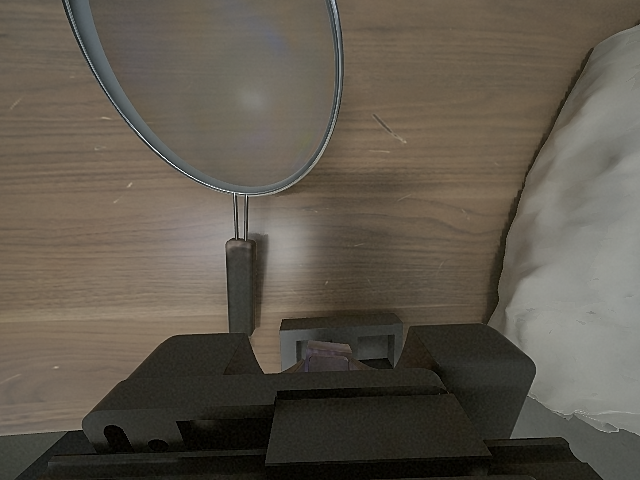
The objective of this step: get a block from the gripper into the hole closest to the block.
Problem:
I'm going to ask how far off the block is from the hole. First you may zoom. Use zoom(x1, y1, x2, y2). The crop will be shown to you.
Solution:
zoom(260, 300, 380, 420)
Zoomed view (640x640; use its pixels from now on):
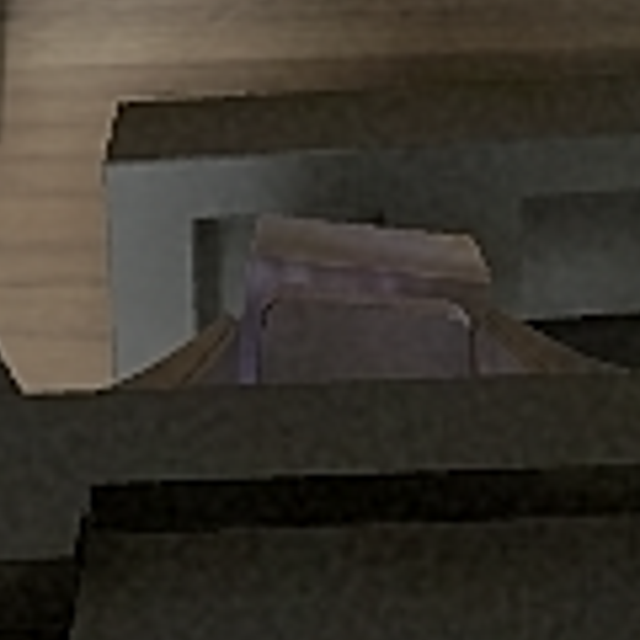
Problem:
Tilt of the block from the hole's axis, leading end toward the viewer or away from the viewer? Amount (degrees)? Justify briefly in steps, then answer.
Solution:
If it were straight, the block would be seen about 40° from end-on
It's seen about 20° from end-on
Its back end leans 40 - 20 = 20° toward the viewer, so its leading end points away from the viewer
Answer: Away, 20°
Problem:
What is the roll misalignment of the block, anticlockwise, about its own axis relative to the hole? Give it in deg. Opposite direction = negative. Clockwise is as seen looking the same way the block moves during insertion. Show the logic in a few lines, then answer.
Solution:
Across its leading end, its midline runs from (247, 332) to (466, 357)
Matched to the hole, that would run from (246, 348) to (466, 341)
So it's rolled about 7° clockwise
Answer: -7
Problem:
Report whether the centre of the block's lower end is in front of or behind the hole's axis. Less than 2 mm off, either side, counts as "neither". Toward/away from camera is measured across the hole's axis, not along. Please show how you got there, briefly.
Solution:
Leading end at (356, 344), hole at (296, 306)
Gap along the axis ≈ 19.6 mm
Pushed straight in, it lands at (344, 254)
Its miss has a component of 46.1 px toward the viewer
Scale that way ≈ 5.66 px/mm
Offset = 46.1 / 5.66 = 8.1 mm
Answer: In front
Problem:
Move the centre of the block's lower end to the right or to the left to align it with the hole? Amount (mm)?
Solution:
Left, 8.5 mm
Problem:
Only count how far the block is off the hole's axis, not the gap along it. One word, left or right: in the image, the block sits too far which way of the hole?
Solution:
right
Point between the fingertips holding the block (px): (348, 341)
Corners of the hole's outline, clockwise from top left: (190, 217), (397, 204), (400, 392), (197, 408)
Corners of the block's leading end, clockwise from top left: (259, 213), (473, 236), (459, 483), (234, 457)
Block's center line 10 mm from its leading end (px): (358, 375)
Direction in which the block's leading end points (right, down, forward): [0.01, 0.22, 0.98]
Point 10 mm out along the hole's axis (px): (299, 353)
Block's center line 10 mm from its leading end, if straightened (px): (364, 400)
